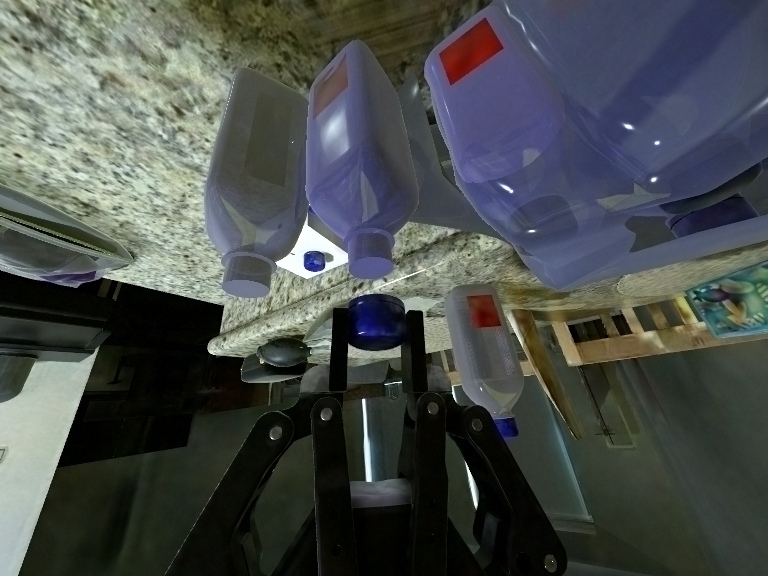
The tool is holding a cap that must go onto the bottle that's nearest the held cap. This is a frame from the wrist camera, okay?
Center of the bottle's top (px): (371, 269)
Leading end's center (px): (375, 308)
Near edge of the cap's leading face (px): (374, 293)
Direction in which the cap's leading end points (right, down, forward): [-0.03, -0.85, 0.52]
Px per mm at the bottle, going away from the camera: 0.8
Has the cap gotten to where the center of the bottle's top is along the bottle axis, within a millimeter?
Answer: No
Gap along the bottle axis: 25.1 mm
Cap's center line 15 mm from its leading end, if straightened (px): (378, 336)
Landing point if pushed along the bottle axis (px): (371, 266)
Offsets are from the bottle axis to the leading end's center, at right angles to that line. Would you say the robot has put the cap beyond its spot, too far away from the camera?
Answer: No
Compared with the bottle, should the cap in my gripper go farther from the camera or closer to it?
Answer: It should go farther from the camera.
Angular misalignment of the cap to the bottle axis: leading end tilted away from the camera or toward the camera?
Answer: Away
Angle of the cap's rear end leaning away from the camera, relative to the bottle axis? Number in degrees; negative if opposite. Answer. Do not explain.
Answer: -7
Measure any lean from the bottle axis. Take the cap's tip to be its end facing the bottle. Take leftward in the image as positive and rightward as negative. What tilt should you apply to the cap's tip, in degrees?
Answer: 4°
